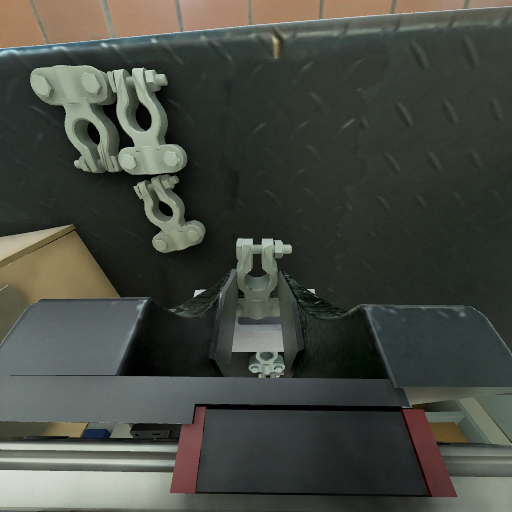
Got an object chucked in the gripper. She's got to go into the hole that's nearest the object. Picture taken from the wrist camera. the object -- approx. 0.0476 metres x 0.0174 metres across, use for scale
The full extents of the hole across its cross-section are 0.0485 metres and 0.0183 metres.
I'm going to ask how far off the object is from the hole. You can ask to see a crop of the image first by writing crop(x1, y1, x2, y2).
crop(170, 230, 340, 400)
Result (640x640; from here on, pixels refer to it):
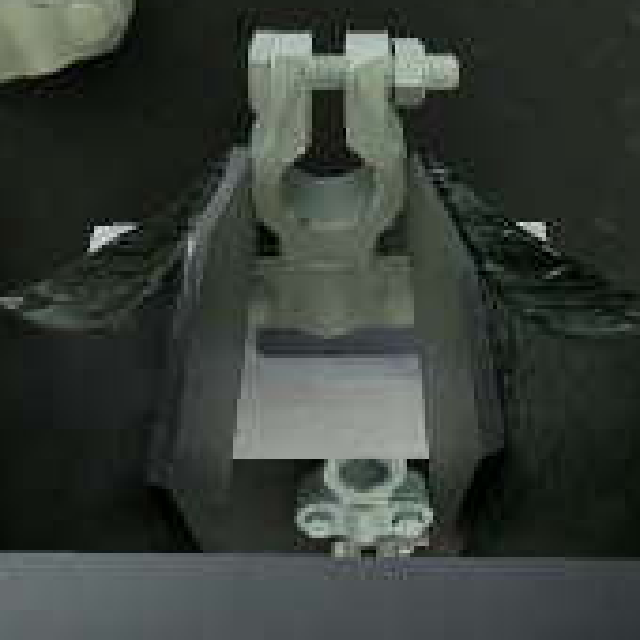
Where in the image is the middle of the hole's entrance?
(362, 315)
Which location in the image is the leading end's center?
(326, 307)
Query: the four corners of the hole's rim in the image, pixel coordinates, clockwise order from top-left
(249, 278), (473, 276), (485, 355), (244, 356)
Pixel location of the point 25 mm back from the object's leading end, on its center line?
(327, 213)
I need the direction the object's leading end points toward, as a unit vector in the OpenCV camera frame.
[0.00, 0.85, 0.53]
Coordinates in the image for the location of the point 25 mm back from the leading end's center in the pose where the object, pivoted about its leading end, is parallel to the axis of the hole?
(325, 236)
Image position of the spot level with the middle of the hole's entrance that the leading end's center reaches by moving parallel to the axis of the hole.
(326, 318)
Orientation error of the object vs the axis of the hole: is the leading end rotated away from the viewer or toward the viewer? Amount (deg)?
13° toward
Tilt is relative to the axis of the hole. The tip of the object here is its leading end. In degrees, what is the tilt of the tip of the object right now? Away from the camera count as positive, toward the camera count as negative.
-13°
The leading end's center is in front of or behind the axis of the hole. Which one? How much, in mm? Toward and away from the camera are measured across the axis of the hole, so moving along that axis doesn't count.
1.0 mm in front
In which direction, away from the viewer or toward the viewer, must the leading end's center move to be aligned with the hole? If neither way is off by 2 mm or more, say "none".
none
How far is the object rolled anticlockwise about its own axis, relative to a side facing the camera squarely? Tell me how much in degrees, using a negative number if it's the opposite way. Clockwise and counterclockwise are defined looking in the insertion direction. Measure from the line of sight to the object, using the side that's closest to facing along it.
1
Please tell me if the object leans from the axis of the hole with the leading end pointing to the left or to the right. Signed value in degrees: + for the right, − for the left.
0
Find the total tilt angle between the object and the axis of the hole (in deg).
13
